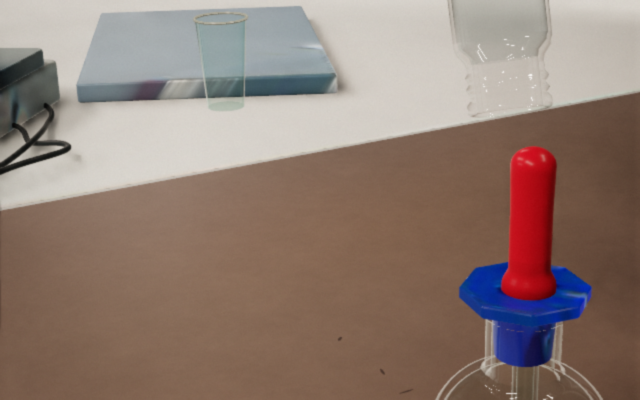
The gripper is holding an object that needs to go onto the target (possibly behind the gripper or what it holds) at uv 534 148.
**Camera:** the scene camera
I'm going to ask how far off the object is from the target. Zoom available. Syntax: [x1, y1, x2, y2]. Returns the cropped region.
[400, 0, 600, 200]
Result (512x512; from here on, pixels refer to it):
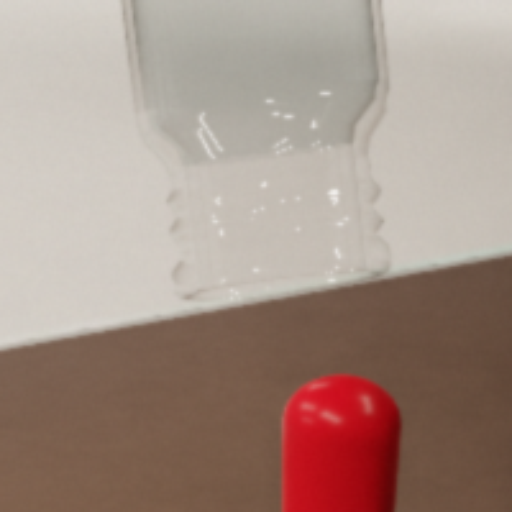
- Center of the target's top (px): [343, 379]
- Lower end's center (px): [282, 286]
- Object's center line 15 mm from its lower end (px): [266, 145]
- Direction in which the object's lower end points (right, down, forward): [0.14, 0.98, 0.13]
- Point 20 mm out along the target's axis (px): [350, 199]
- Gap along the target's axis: 11.1 mm
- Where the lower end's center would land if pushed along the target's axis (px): [279, 385]

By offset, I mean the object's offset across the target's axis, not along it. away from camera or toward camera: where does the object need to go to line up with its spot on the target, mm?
away from camera, 2.8 mm

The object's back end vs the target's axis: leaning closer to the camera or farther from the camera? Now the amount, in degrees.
12° farther

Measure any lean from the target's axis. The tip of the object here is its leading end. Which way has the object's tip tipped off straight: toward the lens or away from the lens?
Toward the lens, by 12°.

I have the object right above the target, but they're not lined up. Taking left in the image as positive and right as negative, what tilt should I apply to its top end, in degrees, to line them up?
-8°

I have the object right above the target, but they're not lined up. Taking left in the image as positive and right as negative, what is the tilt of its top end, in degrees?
8°
